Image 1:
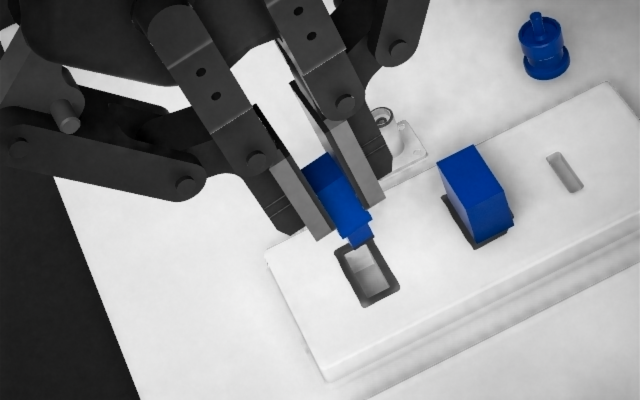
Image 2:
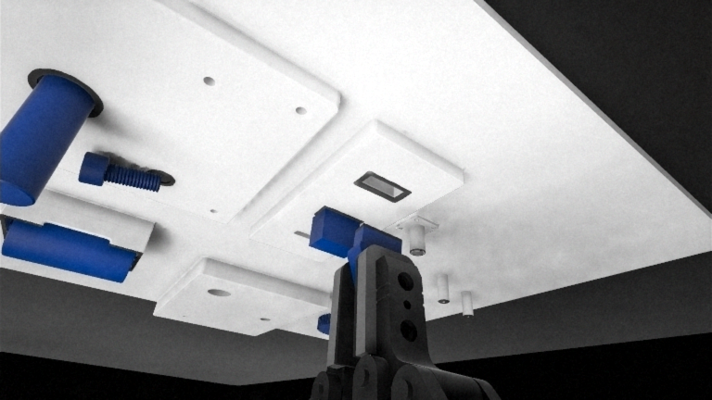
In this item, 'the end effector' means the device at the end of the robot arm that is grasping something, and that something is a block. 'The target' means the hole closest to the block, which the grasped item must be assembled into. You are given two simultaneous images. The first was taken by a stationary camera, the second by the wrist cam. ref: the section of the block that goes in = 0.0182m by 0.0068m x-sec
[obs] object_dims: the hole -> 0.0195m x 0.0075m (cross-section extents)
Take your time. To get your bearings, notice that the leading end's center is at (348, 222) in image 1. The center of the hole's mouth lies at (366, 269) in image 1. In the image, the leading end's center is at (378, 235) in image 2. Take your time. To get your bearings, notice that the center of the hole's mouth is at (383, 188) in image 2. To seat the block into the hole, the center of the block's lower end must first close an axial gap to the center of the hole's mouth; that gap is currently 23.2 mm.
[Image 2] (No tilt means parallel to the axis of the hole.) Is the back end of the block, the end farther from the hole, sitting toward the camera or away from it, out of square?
Toward the camera
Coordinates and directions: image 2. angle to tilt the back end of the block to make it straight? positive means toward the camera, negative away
-6.8°
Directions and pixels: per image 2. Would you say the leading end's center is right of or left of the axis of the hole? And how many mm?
1 mm left
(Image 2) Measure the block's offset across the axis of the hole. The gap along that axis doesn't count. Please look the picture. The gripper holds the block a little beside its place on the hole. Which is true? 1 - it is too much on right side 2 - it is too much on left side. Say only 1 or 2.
2
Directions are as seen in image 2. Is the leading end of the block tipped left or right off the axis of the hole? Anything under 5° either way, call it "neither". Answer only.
neither
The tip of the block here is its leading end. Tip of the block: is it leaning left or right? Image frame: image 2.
Right.
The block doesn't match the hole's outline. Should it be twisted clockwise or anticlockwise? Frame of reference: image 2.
clockwise
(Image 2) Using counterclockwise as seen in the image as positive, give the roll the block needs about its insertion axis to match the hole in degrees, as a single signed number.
-6.5
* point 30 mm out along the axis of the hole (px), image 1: (339, 205)
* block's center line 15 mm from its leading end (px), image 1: (333, 194)
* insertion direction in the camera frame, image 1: [0.27, 0.62, 0.74]
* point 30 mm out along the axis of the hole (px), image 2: (381, 250)
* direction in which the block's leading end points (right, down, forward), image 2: [0.11, -0.77, 0.63]
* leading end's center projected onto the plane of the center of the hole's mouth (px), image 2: (380, 187)
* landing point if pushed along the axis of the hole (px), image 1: (369, 271)
